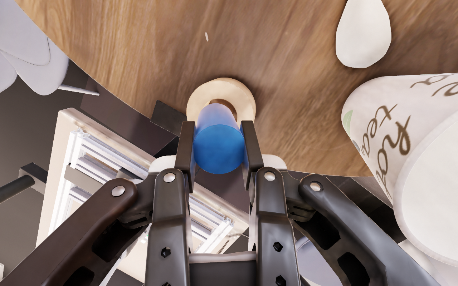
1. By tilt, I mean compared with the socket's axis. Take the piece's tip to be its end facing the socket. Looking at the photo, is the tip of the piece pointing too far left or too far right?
It's pointing too far left.
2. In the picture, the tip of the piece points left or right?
left
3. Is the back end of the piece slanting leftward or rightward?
It slants rightward.
